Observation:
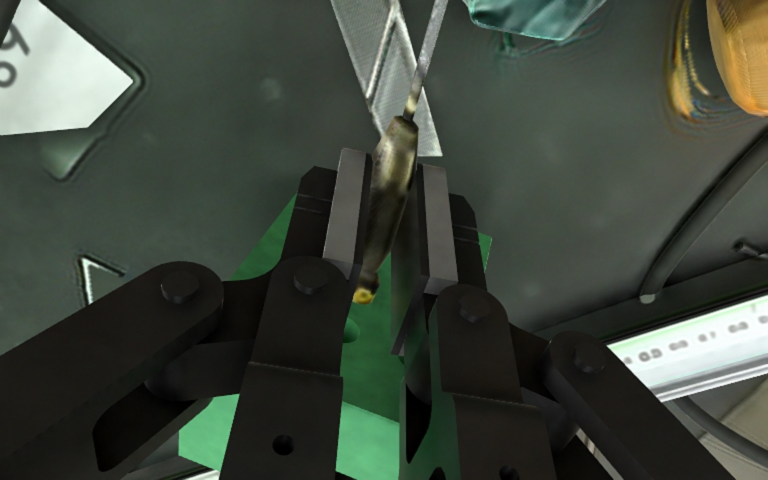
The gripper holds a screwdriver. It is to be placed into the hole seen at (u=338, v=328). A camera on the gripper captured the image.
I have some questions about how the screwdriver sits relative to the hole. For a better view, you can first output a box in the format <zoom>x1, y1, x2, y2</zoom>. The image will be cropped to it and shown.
<zoom>220, 140, 460, 380</zoom>
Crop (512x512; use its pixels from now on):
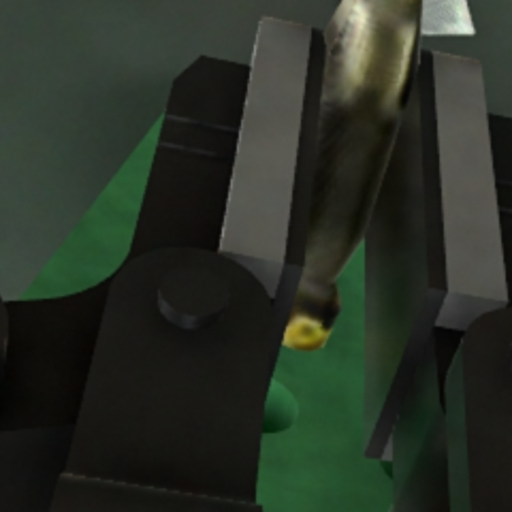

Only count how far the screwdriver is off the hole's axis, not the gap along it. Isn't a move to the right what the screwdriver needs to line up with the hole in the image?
No

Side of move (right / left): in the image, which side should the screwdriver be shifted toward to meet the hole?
Left

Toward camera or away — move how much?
7.8 mm toward the camera.

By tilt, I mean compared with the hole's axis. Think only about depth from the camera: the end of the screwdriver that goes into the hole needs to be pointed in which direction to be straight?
Toward the camera

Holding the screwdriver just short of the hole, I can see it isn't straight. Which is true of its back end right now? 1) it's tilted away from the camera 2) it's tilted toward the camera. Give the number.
2

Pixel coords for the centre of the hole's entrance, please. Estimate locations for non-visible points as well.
(253, 401)

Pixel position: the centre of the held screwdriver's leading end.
(291, 331)

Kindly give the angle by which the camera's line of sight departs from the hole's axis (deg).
43

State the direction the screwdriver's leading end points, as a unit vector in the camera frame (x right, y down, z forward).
[-0.22, 0.74, 0.64]

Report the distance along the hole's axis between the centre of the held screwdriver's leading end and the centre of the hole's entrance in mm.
4.9 mm
